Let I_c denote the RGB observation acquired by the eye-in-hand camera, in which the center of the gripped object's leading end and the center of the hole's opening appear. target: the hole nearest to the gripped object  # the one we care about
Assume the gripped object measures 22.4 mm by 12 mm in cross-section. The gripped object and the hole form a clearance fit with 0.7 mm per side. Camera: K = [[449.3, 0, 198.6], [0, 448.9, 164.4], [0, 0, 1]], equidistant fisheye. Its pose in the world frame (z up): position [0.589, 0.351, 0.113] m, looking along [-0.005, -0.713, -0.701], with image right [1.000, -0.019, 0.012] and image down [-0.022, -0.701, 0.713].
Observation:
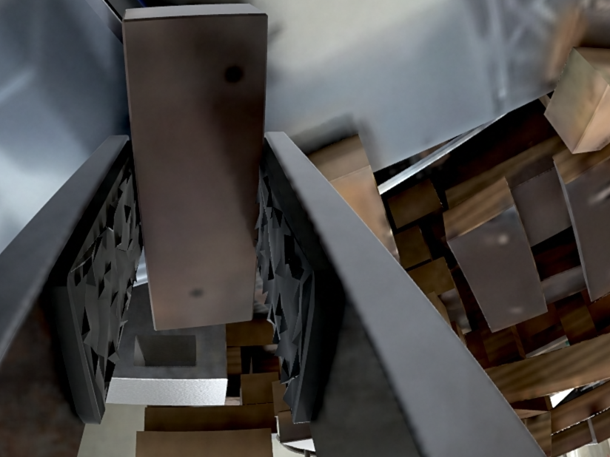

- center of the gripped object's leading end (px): (200, 308)
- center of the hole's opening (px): (165, 350)
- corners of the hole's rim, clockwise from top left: (135, 334), (196, 335), (196, 366), (133, 366)
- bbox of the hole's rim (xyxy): [133, 334, 196, 366]
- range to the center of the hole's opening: 17.7 cm
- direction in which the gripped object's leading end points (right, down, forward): [0.02, 0.88, 0.47]
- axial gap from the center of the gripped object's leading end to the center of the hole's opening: 68.7 mm
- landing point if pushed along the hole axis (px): (203, 388)
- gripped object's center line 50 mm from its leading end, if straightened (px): (195, 155)
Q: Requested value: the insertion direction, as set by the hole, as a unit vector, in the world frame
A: [0.00, -1.00, 0.00]
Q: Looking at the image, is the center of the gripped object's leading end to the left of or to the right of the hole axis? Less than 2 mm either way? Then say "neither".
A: right
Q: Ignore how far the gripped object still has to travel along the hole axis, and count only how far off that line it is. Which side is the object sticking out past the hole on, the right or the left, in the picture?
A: right
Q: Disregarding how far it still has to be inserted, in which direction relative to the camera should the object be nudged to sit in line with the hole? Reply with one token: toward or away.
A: away
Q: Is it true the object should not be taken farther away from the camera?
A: No
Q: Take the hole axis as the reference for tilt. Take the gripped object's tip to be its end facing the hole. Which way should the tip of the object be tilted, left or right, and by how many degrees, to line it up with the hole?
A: Right, 2 degrees
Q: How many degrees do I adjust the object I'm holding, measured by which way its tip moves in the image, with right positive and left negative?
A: 2°
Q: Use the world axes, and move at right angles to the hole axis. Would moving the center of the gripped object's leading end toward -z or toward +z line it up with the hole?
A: -z
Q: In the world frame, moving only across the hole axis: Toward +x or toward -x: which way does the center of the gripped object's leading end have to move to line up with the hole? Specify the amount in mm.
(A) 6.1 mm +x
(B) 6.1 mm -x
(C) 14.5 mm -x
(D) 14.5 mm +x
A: C
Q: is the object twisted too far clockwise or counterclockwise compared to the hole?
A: counterclockwise
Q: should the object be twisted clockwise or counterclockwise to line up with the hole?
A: clockwise
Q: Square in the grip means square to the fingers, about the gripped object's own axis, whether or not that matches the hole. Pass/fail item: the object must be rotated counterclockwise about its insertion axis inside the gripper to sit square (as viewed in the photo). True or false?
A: False
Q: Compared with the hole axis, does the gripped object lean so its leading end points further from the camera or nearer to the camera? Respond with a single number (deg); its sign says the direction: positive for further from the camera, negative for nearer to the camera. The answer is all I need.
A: -17
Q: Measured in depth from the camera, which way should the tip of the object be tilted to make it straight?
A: Away from the camera
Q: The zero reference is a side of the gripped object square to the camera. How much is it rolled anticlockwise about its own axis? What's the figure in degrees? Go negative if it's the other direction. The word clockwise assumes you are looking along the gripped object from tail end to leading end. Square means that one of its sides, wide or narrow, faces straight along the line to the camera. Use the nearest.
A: 6
